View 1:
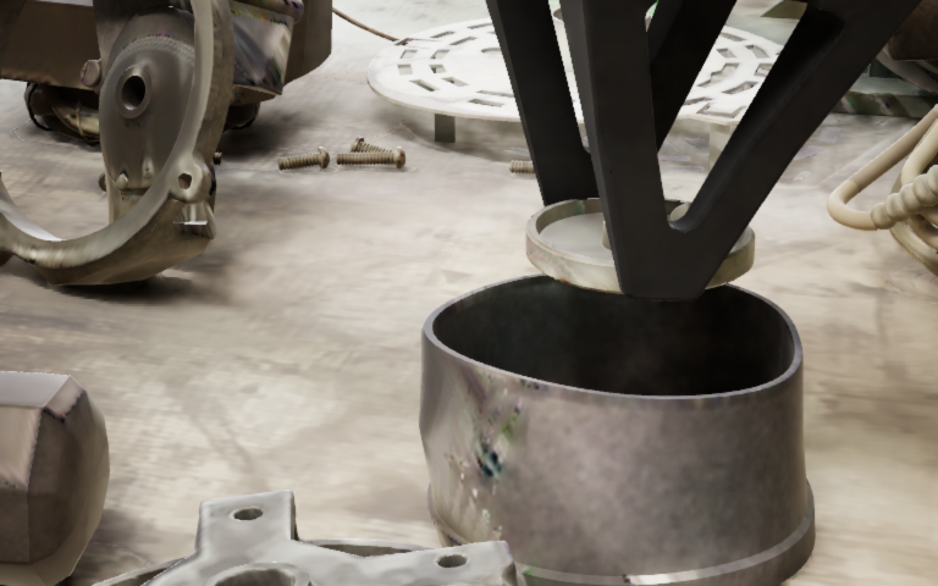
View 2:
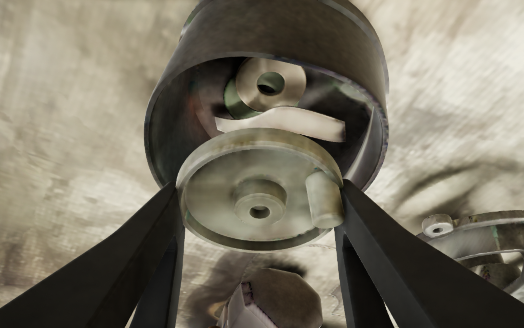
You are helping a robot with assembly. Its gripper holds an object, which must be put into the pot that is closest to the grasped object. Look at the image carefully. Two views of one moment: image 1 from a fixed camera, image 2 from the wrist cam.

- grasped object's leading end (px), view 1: [636, 258]
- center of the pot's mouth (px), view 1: [617, 328]
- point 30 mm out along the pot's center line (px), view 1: [628, 178]
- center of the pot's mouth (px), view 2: [260, 162]
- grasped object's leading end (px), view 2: [259, 189]
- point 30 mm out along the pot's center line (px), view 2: [261, 244]
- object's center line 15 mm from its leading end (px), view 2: [258, 234]
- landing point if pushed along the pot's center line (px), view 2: [259, 155]
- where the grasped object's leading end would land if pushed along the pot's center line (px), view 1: [631, 326]

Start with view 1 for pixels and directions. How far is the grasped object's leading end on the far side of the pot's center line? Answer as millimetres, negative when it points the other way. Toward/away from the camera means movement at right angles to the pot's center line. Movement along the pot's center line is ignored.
+1.4

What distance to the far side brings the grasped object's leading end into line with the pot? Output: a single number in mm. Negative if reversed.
-1.4

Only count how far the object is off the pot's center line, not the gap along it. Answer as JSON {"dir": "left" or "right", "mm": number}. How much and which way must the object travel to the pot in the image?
{"dir": "left", "mm": 2.6}

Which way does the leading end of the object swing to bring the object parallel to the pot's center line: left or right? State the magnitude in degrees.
left, 2°

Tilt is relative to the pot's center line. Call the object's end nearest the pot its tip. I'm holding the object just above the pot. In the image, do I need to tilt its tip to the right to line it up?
No

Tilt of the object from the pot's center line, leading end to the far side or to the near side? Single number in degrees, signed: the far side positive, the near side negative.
0
